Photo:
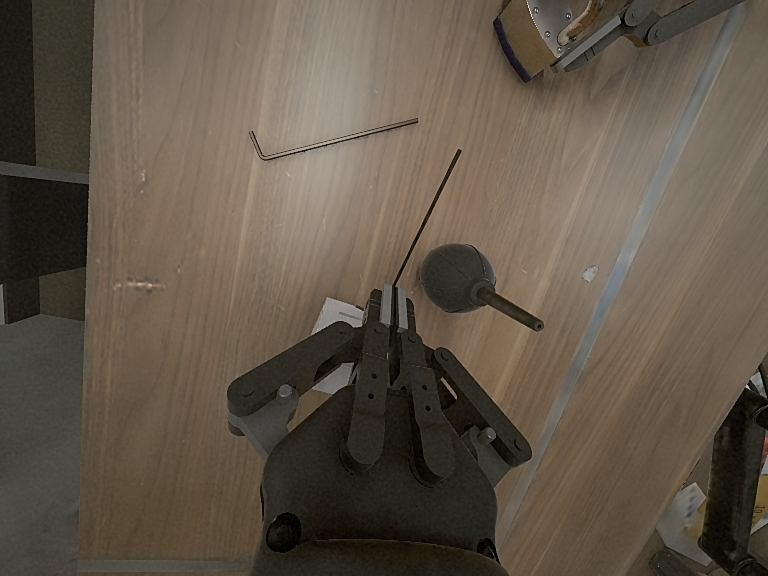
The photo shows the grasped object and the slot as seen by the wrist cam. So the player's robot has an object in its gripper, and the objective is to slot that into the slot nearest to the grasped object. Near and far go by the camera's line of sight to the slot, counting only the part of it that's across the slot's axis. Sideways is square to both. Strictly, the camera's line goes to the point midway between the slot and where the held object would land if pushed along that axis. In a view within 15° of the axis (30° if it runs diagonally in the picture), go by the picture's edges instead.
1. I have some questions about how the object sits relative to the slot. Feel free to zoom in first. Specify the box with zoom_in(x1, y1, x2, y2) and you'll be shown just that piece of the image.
zoom_in(320, 220, 430, 330)
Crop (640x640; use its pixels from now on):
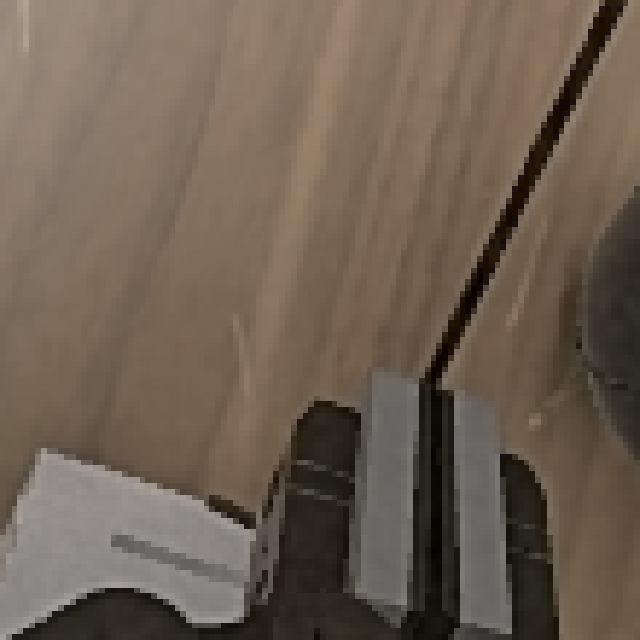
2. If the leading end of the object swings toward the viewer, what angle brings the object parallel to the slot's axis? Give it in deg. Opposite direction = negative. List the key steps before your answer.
Leading end at (272, 541)
50 mm back along its center line: (412, 223)
If it were straight, that would be at (443, 264)
The difference has a component of 22.2 px away from the viewer
At about 5.89 px/mm, that's 22.2 / 5.89 = 3.8 mm
Its rear end leans asin(3.8 / 50) = 4° that way, so its leading end points toward the viewer
=> -4
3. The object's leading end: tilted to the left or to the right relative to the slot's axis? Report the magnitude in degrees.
right, 6 degrees
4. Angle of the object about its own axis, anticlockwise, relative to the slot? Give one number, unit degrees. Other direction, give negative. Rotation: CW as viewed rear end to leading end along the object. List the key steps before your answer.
Across its leading end, its midline runs from (204, 509) to (340, 574)
Matched to the slot, that would run from (199, 522) to (343, 561)
So it's rolled about 15° clockwise
=> -15
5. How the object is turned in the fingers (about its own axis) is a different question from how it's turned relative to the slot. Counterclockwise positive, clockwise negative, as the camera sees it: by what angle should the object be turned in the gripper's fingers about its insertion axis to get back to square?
15°
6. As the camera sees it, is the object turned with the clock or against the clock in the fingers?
with
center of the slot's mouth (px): (185, 562)
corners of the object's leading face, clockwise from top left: (207, 504), (342, 570), (338, 579), (202, 513)
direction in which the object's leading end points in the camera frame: [-0.33, 0.71, 0.62]
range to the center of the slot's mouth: 20.7 cm
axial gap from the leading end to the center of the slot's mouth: 12.3 mm
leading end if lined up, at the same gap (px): (216, 506)
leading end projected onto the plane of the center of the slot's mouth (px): (238, 595)
